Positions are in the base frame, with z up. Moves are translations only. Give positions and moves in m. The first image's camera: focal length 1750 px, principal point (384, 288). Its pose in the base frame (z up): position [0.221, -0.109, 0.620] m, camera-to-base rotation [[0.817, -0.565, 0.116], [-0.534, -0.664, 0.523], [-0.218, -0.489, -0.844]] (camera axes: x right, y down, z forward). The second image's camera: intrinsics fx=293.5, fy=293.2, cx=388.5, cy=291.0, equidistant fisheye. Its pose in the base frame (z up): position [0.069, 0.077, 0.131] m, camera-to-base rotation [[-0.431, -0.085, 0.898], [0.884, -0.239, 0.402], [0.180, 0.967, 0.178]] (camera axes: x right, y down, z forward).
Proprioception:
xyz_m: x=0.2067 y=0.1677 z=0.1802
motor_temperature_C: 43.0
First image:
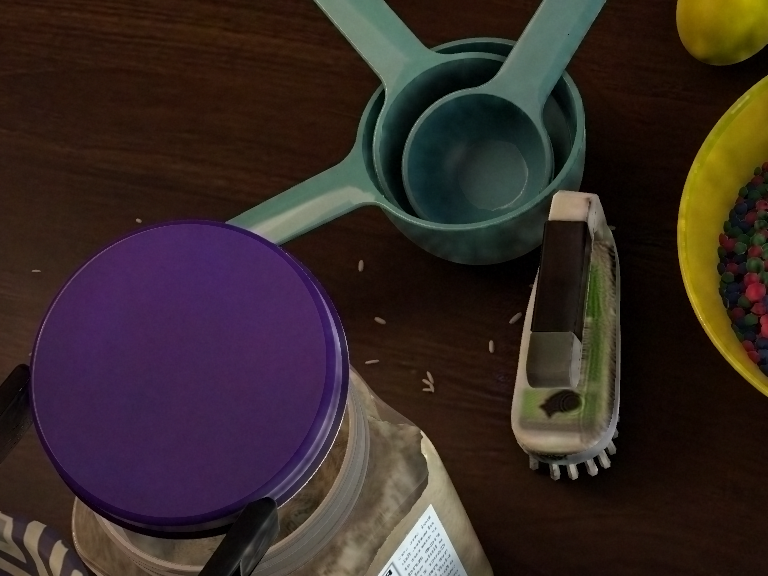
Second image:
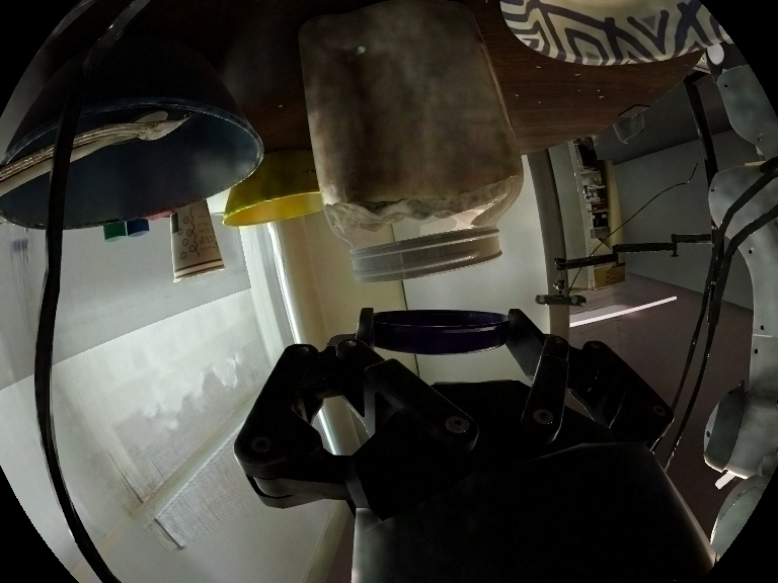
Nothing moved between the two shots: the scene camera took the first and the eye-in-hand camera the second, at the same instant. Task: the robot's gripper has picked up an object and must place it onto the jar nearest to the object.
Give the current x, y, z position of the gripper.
x=0.2067 y=0.1677 z=0.1802
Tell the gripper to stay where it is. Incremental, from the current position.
x=0.0000 y=0.0000 z=0.0000
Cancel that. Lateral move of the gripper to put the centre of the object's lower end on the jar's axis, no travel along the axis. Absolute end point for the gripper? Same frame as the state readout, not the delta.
x=0.2033 y=0.1651 z=0.1802
